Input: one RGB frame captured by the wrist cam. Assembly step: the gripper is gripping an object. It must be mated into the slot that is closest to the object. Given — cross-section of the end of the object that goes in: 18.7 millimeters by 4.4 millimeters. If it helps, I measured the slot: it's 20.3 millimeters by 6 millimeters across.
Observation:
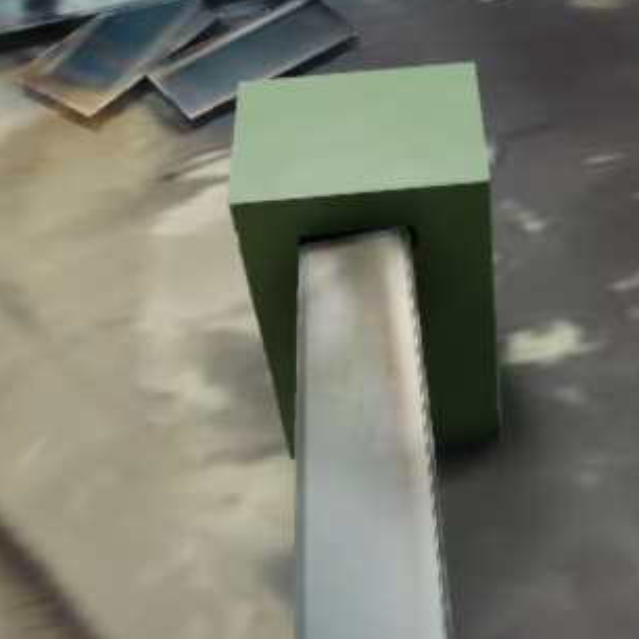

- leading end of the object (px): (354, 243)
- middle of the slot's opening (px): (356, 243)
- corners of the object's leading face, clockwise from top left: (297, 244), (406, 225), (411, 241), (303, 260)
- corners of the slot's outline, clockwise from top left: (292, 236), (416, 225), (419, 249), (296, 260)
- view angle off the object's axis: 52°
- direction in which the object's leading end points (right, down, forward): [-0.10, -0.69, 0.72]
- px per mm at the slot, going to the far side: 4.1
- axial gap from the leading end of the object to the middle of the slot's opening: 1.5 mm
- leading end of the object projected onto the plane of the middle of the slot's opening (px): (354, 236)
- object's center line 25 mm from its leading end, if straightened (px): (356, 371)
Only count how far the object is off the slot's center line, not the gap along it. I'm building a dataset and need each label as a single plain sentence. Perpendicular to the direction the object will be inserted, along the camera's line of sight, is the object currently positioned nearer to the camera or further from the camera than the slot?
It is positioned nearer to the camera.
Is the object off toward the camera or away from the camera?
toward the camera
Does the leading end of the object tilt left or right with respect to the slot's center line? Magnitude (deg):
1° left
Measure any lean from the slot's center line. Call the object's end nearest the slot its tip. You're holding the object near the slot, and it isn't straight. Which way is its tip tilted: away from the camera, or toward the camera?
toward
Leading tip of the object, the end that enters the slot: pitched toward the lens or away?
Toward the lens
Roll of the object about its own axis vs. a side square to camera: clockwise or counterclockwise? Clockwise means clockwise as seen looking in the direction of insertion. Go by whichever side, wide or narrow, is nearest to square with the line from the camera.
counterclockwise
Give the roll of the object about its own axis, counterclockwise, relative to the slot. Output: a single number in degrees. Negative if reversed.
7
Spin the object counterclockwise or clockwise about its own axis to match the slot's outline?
clockwise
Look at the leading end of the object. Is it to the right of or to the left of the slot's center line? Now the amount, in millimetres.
0.2 mm left
